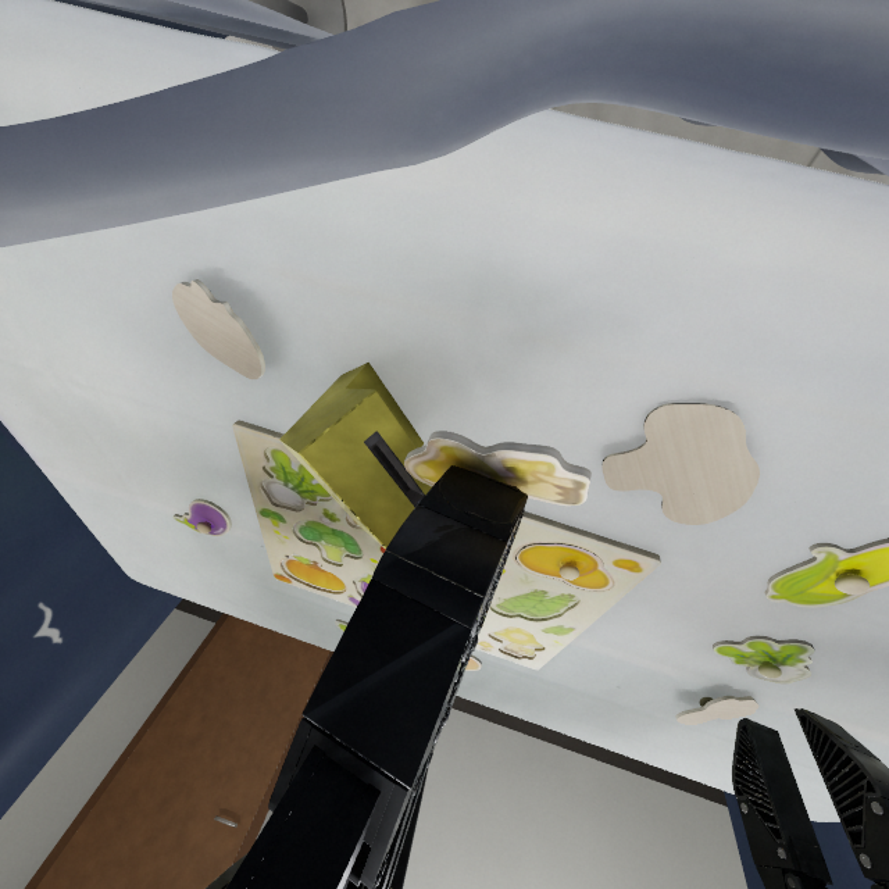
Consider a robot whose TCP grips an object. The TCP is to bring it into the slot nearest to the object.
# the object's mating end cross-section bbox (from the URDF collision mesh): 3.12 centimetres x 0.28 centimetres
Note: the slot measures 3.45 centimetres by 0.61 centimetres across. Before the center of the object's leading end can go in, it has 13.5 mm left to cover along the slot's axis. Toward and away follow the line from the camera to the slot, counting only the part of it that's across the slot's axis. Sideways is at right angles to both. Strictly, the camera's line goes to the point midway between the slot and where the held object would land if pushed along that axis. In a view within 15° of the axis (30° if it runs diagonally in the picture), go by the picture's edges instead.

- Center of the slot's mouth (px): (398, 472)
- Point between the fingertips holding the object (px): (488, 488)
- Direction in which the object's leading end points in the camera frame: [-0.76, 0.05, 0.65]
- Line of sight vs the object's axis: 45°
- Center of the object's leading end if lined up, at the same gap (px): (414, 480)
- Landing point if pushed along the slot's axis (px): (398, 467)

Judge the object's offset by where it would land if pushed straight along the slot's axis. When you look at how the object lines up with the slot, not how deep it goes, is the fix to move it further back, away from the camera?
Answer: Yes

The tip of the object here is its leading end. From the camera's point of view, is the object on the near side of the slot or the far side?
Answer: The near side.

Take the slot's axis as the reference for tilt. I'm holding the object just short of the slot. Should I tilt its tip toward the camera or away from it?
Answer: Away from the camera.

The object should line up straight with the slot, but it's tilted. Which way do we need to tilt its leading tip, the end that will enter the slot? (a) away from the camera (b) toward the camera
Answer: a

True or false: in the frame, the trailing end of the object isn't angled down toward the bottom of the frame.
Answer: True

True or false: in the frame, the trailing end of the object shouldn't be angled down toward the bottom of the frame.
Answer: False

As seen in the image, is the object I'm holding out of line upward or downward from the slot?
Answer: upward

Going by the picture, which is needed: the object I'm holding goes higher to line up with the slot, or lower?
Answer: lower

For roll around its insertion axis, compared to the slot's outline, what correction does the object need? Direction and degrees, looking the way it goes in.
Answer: Clockwise 17°
